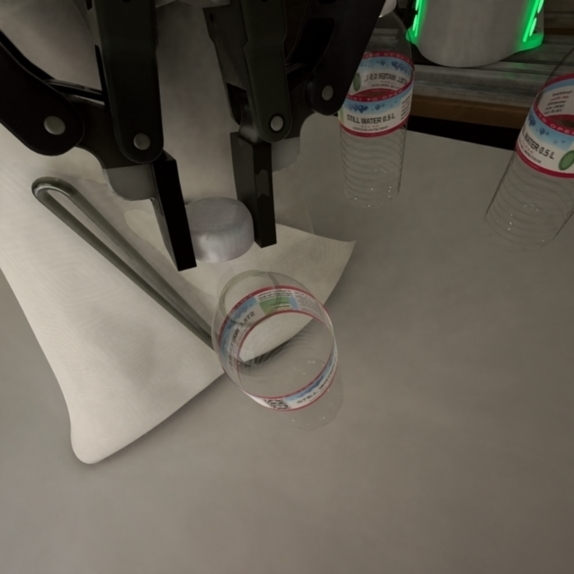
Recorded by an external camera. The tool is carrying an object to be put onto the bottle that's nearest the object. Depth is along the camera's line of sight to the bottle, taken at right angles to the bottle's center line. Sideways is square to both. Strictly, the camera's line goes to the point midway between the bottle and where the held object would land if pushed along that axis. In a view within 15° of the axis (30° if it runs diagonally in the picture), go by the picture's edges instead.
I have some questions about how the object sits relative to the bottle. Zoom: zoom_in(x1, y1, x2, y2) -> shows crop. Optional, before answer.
zoom_in(140, 190, 320, 370)
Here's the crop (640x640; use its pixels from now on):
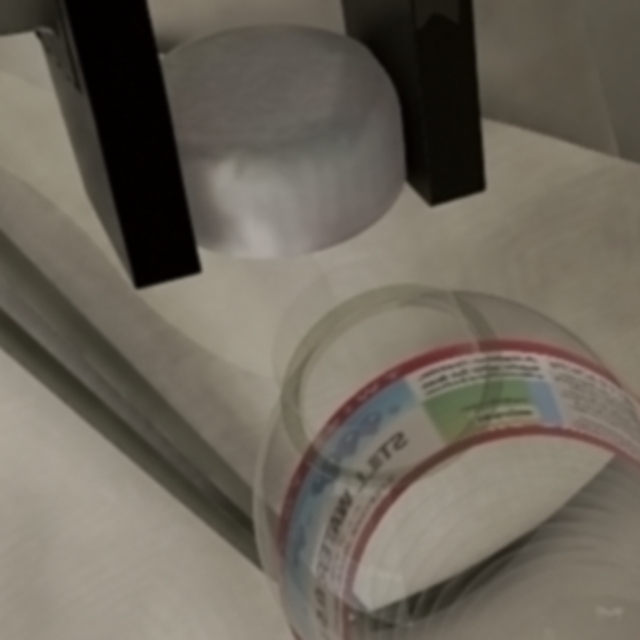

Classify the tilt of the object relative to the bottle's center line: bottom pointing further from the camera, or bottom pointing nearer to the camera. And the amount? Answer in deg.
7 degrees nearer

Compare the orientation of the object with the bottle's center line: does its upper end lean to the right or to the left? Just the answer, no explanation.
right

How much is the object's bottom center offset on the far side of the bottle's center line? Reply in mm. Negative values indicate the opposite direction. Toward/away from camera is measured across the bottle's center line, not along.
15

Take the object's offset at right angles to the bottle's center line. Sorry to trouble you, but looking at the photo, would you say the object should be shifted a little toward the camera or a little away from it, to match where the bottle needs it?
toward
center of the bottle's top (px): (364, 337)
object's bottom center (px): (277, 177)
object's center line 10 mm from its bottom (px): (267, 101)
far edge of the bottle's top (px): (325, 271)
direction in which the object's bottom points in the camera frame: [-0.03, 0.71, 0.70]
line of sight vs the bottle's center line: 35 degrees
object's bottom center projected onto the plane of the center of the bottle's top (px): (318, 247)
